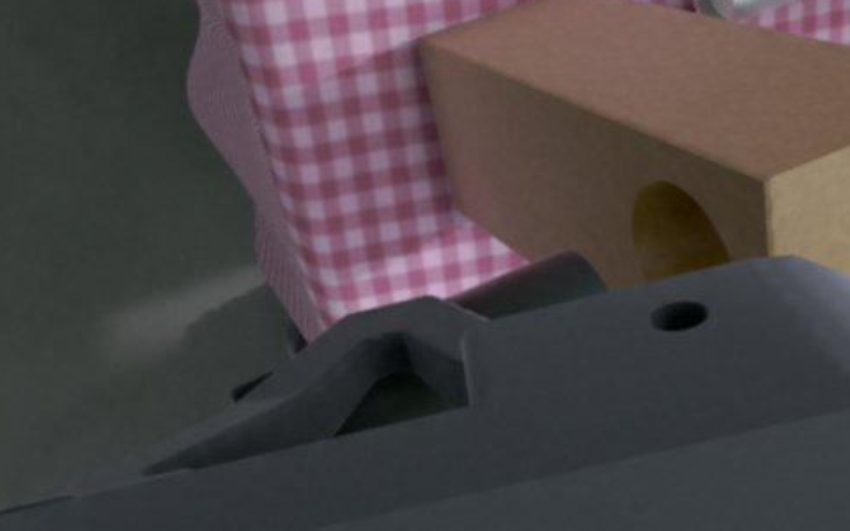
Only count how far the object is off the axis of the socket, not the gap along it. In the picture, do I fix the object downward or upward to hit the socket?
Fix it upward in the picture.

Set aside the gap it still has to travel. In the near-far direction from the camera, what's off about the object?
It's too far from the camera.
